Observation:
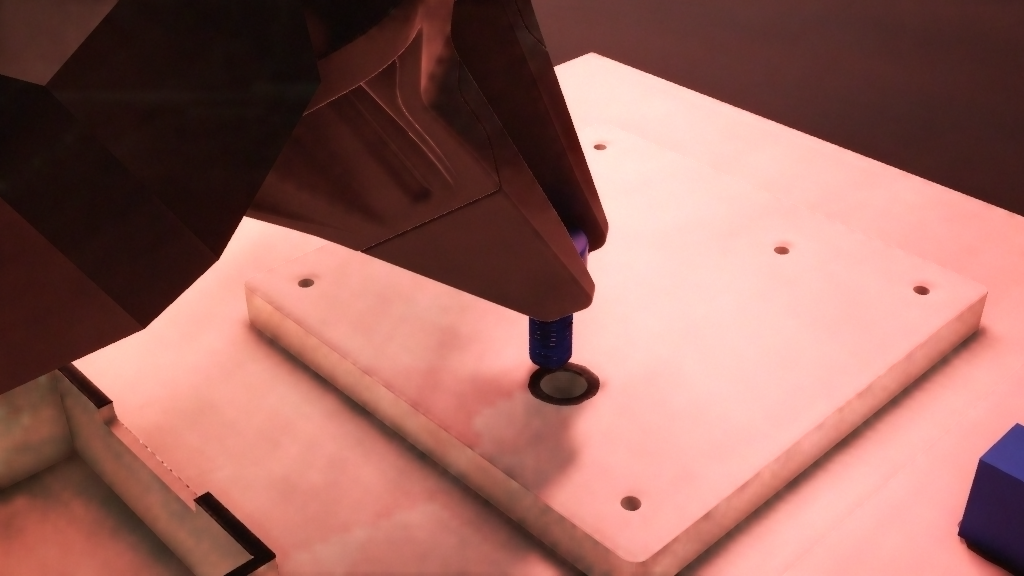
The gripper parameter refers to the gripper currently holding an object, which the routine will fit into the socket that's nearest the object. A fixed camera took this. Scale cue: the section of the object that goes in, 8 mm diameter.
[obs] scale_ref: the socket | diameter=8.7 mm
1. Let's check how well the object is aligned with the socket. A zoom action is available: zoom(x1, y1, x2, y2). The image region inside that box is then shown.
zoom(480, 290, 610, 420)
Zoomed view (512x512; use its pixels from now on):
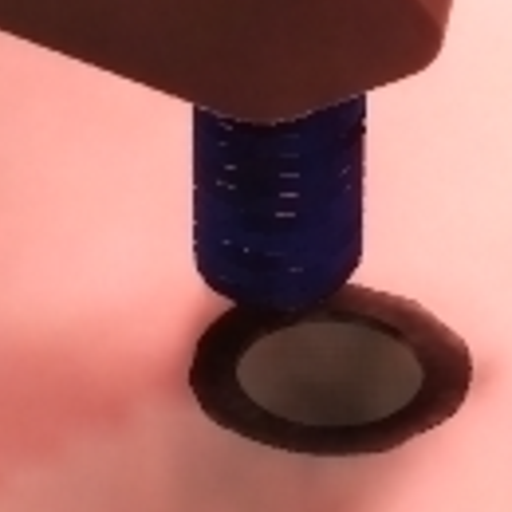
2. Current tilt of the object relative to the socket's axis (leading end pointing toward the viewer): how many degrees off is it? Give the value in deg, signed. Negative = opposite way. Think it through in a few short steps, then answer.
If it were straight, the object would be seen about 53° from end-on
It's seen about 43° from end-on
Its top leans 53 - 43 = 10° toward the viewer, so its leading end points away from the viewer
So: -10
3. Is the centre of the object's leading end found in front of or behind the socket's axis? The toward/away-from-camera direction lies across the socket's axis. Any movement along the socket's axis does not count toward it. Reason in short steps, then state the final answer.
Leading end at [278, 252], socket at [329, 367]
Gap along the axis ≈ 2.8 mm
Pushed straight in, it lands at [277, 300]
Its miss has a component of 65.4 px away from the viewer
Scale that way ≈ 13.0 px/mm
Offset = 65.4 / 13.0 = 5.0 mm
So: Behind
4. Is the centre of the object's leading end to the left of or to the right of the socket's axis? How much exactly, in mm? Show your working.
Leading end at [278, 252], socket at [329, 367]
Gap along the axis ≈ 2.8 mm
Pushed straight in, it lands at [277, 300]
Its miss has a component of 54.5 px to the left
Scale that way ≈ 21.19 px/mm
Offset = 54.5 / 21.19 = 2.6 mm
So: 2.6 mm left
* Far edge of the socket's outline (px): [330, 309]
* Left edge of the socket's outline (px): [235, 364]
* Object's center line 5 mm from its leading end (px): [278, 178]
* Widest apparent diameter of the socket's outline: 188 px
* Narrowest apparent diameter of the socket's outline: 115 px
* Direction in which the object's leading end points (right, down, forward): [0.02, 0.73, 0.69]
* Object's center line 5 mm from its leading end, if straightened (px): [279, 166]
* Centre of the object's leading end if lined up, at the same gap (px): [331, 318]
